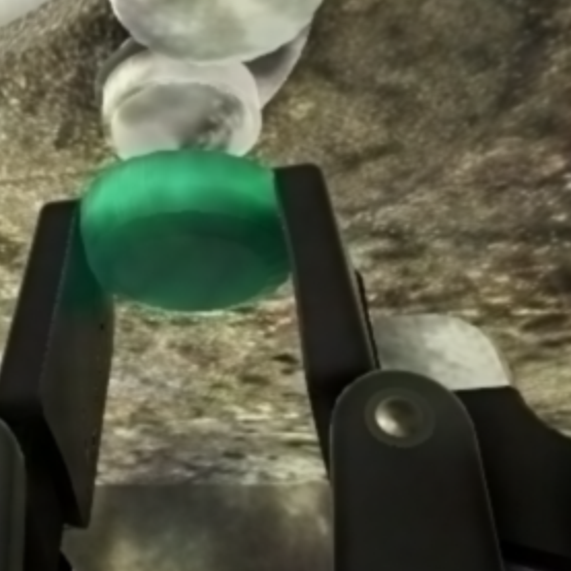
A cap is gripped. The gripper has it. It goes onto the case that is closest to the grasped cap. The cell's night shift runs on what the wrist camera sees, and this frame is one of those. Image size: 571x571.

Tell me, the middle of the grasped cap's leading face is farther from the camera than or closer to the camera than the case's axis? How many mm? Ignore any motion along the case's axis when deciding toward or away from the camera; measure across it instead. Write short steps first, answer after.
Leading end at (186, 211), case at (181, 129)
Gap along the axis ≈ 18.0 mm
Pushed straight on, it lands at (179, 116)
Its miss has a component of 13.6 px closer to the camera
Scale that way ≈ 3.7 px/mm
Offset = 13.6 / 3.7 = 3.7 mm
=> closer, 3.7 mm
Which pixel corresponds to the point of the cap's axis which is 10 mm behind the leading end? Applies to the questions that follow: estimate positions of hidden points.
(189, 273)
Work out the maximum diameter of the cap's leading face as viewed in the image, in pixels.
215 px
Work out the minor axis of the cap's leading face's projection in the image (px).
118 px
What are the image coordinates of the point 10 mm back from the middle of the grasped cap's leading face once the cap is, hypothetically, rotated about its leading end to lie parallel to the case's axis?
(191, 274)
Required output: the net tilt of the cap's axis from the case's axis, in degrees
1°
